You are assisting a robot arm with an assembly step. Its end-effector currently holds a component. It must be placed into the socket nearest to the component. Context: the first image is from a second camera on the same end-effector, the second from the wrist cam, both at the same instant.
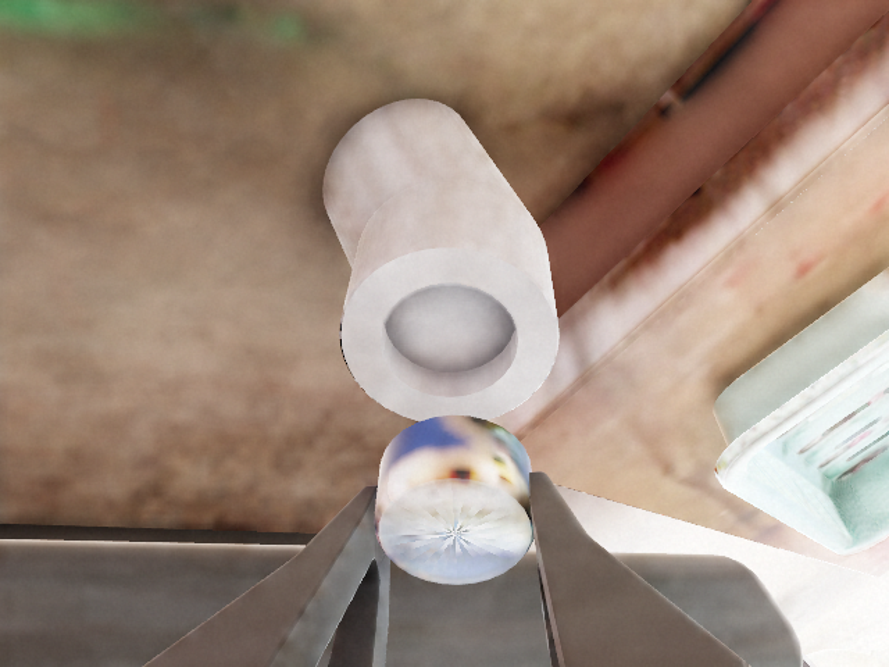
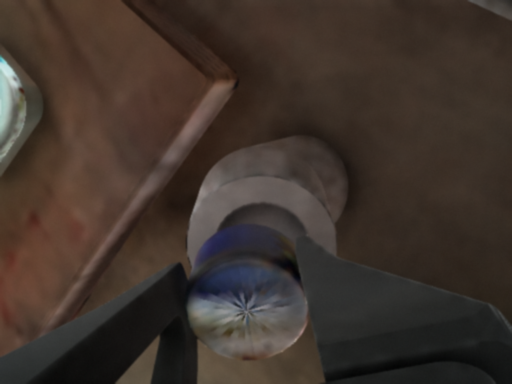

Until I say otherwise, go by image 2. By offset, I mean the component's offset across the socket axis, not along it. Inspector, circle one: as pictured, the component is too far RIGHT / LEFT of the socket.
Left

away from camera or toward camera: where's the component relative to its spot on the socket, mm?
toward camera, 8 mm

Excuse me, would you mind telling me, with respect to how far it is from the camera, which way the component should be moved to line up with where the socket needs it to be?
Farther from the camera
